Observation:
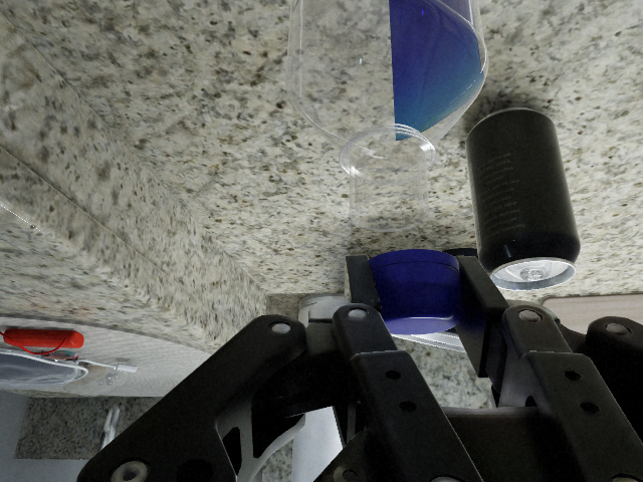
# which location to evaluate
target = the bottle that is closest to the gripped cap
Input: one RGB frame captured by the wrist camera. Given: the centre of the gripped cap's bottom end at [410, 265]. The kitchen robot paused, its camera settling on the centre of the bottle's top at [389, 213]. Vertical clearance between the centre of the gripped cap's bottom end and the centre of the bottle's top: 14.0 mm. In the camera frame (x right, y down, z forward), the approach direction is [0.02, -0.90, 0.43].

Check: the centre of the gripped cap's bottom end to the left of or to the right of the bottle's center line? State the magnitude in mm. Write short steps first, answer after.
Leading end at [410, 265], bottle at [389, 213]
Gap along the axis ≈ 14.0 mm
Pushed straight on, it lands at [408, 226]
Its miss has a component of 18.1 px right
Scale that way ≈ 3.12 px/mm
Offset = 18.1 / 3.12 = 5.8 mm
Final answer: Right, 5.8 mm
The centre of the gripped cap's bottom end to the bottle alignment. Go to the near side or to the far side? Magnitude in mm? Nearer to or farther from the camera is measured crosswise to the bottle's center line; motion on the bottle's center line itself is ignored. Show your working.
Leading end at [410, 265], bottle at [389, 213]
Gap along the axis ≈ 14.0 mm
Pushed straight on, it lands at [408, 226]
Its miss has a component of 13.8 px to the far side
Scale that way ≈ 1.44 px/mm
Offset = 13.8 / 1.44 = 9.6 mm
Final answer: Near side, 9.6 mm
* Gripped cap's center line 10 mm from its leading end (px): [412, 295]
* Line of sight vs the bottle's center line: 61°
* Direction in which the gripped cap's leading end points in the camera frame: [0.01, -0.92, 0.38]
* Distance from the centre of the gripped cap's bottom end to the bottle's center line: 11.2 mm
